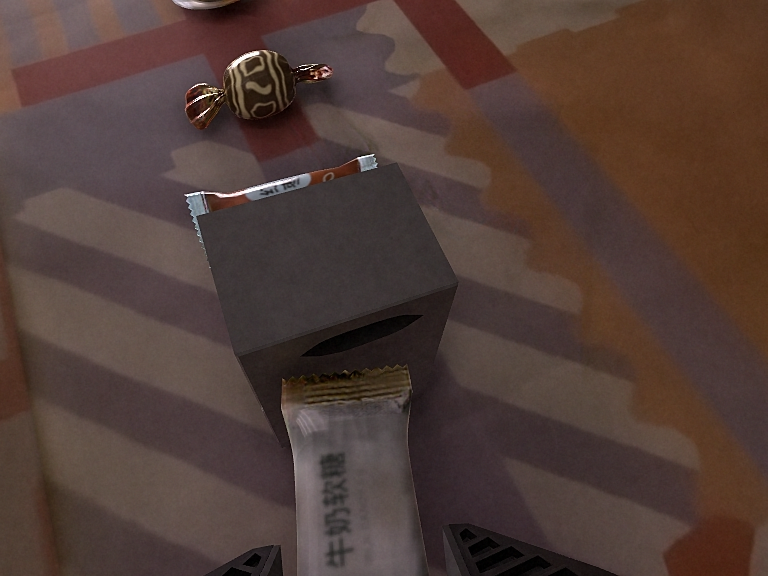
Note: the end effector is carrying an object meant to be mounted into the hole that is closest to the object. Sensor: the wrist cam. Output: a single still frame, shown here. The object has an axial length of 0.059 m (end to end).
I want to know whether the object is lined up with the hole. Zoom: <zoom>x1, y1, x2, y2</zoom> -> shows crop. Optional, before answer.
<zoom>180, 206, 550, 576</zoom>
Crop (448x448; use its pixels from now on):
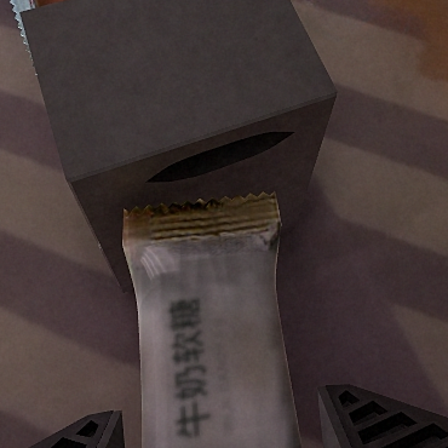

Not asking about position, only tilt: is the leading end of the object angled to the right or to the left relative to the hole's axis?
right

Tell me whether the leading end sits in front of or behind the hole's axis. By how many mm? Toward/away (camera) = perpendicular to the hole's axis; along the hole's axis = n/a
behind, 3.3 mm

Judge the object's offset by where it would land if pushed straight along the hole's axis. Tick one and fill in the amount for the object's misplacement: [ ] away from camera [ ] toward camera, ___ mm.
Away from camera, 3.3 mm

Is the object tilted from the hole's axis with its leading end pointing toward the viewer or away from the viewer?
away

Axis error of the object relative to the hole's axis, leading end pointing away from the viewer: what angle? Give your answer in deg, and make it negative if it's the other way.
9
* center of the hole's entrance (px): (222, 157)
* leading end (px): (200, 199)
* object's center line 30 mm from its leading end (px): (218, 391)
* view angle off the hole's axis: 67°
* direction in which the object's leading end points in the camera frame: [-0.13, -0.80, 0.58]
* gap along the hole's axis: 4.1 mm
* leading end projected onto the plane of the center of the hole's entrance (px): (191, 177)
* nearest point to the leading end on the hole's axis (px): (230, 179)
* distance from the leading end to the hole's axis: 6.7 mm
